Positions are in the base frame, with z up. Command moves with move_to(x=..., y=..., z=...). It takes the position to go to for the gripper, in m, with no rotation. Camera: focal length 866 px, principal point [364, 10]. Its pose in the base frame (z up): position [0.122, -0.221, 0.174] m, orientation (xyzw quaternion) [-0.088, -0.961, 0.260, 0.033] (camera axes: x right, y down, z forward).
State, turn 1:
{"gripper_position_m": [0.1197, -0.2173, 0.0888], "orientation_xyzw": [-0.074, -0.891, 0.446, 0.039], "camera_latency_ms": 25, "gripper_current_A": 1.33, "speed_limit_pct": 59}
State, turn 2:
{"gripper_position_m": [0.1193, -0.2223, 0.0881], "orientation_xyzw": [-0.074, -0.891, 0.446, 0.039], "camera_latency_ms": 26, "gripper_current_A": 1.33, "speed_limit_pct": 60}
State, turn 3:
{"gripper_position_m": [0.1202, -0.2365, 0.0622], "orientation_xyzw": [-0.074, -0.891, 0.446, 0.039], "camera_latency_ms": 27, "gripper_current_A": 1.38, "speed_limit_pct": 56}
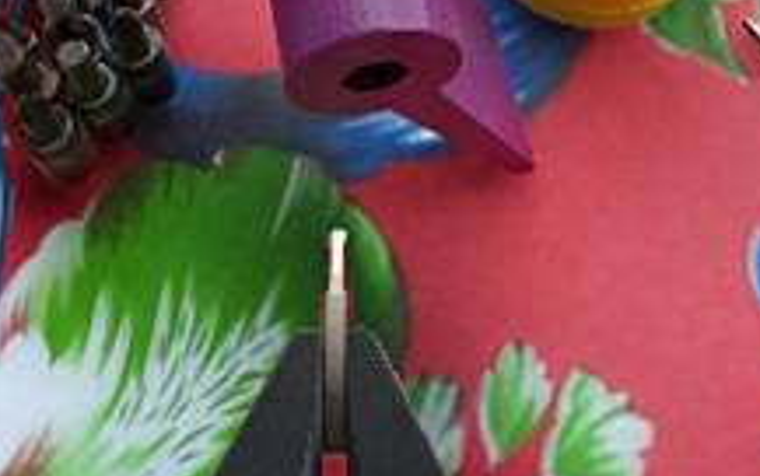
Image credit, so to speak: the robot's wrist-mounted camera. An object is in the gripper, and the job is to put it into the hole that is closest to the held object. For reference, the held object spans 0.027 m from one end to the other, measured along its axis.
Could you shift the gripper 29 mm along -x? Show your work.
Now at [0.1202, -0.2365, 0.0622]
Move by [-0.0290, 0.0000, 0.0000]
x: 0.1202 - 0.0290 = 0.0912
y: -0.2365 + 0.0000 = -0.2365
z: 0.0622 + 0.0000 = 0.0622
So: move_to(x=0.0912, y=-0.2365, z=0.0622)
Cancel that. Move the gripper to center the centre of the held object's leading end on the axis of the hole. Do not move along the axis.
move_to(x=0.1111, y=-0.2365, z=0.0647)
